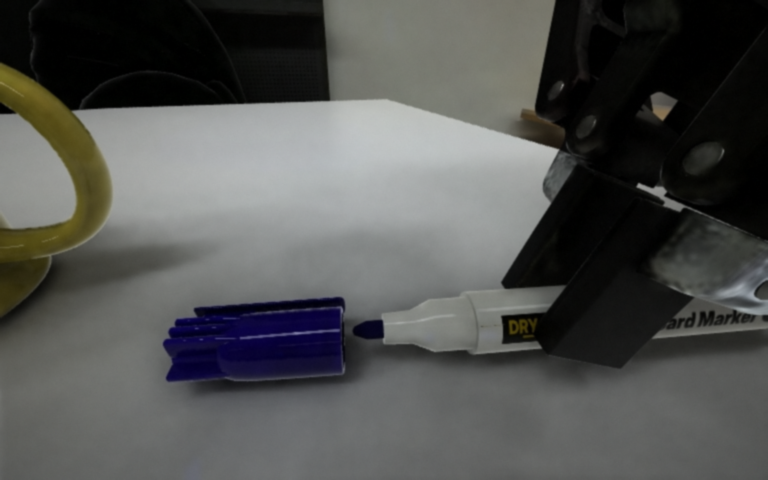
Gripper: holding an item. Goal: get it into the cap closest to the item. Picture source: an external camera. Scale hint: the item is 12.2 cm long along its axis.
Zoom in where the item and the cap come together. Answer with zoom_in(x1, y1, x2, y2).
zoom_in(300, 250, 460, 410)
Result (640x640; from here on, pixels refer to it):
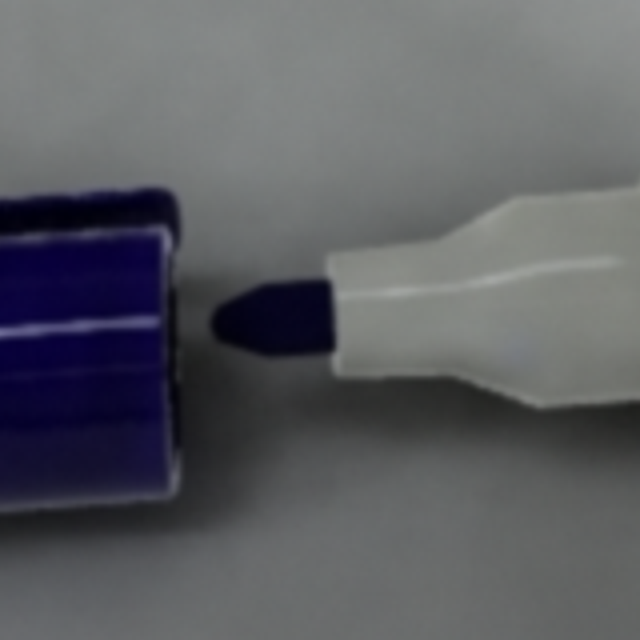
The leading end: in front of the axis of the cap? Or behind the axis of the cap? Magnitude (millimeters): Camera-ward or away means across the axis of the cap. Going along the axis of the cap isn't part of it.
Unclear from this view: somewhere between 9.0 mm in front and 11.0 mm behind. I'd look again from closer, or from another side.
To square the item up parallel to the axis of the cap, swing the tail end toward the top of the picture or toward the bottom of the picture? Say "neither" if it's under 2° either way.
neither
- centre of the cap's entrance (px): (172, 357)
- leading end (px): (208, 324)
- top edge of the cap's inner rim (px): (169, 246)
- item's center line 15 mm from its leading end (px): (453, 305)
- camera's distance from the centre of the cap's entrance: 8.0 cm
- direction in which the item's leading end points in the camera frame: [-1.00, 0.05, -0.08]
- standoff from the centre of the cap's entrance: 2.3 mm
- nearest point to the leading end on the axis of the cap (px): (210, 354)
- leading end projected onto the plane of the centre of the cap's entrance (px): (170, 327)
